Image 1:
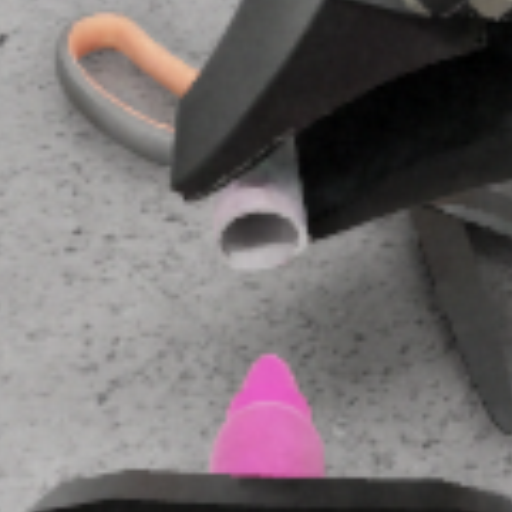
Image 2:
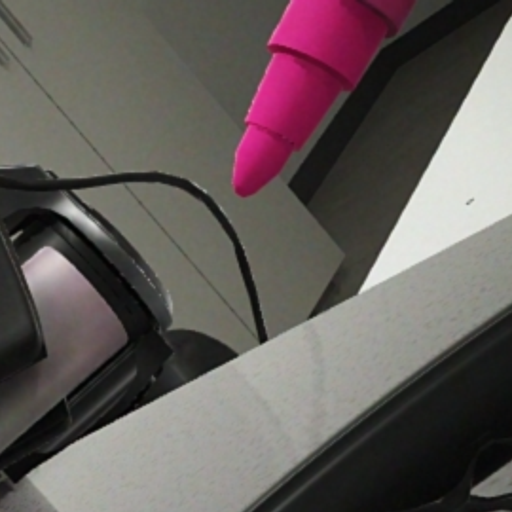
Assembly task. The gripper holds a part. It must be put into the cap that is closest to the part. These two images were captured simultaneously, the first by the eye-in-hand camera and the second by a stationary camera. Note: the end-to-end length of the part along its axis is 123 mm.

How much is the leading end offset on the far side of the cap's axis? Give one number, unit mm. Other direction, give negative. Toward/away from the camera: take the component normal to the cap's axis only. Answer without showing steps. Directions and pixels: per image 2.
0

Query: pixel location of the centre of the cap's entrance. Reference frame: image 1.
(259,239)

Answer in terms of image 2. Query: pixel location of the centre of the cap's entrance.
(85,295)

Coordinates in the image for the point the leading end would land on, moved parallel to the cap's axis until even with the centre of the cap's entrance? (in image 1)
(258,252)

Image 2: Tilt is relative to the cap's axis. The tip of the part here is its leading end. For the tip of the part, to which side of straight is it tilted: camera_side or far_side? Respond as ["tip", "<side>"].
["tip", "far_side"]

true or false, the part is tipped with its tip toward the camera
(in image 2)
false

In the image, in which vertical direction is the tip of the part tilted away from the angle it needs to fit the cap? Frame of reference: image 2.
Down

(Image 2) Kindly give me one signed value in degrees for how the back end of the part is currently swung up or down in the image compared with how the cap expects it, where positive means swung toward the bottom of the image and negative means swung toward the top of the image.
-20.8°

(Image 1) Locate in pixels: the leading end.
(270,359)

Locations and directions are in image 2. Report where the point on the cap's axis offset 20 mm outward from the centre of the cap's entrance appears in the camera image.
(209,189)

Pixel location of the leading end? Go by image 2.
(239,195)

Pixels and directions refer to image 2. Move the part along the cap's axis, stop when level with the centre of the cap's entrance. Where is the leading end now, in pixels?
(100,314)

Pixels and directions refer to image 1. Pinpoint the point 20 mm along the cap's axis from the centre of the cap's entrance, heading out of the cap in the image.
(270,335)

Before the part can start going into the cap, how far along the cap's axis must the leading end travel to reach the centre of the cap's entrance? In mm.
22 mm

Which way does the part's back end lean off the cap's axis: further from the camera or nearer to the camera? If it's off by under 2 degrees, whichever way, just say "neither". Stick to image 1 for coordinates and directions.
nearer

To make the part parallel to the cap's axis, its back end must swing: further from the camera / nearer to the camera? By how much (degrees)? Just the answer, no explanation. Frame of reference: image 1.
further, 22.5 degrees
